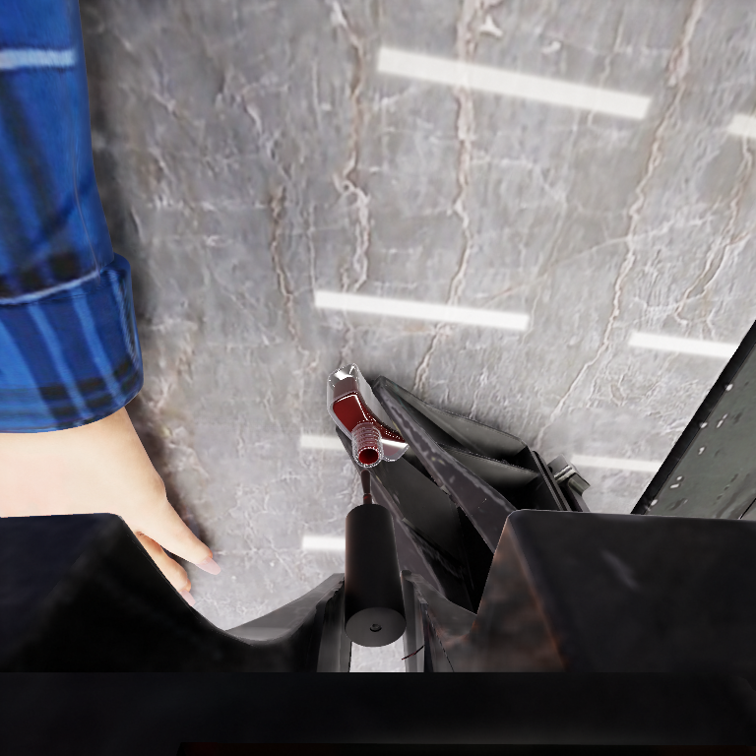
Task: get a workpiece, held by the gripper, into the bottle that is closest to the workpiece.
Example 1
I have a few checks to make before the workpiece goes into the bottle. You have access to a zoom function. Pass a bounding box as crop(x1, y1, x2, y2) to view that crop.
crop(300, 430, 420, 550)
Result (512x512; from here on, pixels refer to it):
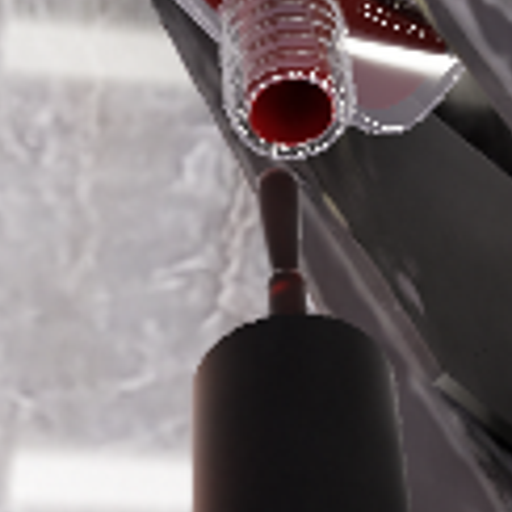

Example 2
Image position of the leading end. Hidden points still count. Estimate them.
(277, 181)

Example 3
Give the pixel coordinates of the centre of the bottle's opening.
(291, 113)

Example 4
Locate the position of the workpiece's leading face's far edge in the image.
(279, 199)

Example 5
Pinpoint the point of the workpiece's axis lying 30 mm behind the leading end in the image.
(293, 441)

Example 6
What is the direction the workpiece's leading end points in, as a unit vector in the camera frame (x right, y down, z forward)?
[-0.06, -0.43, 0.90]

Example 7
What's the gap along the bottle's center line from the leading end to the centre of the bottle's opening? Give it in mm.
8.8 mm

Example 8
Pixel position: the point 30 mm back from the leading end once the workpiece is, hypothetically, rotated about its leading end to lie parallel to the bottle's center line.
(295, 467)

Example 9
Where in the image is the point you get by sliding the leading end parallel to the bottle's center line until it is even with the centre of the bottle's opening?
(273, 113)

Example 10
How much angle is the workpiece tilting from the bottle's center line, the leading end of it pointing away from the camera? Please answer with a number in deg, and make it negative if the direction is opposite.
4.8

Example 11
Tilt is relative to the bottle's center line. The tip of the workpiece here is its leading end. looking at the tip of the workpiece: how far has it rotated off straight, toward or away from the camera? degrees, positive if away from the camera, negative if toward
+4.8°

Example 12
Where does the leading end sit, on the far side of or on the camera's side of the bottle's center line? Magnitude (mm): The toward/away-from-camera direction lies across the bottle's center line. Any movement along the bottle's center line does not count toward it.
Camera's side, 0.1 mm
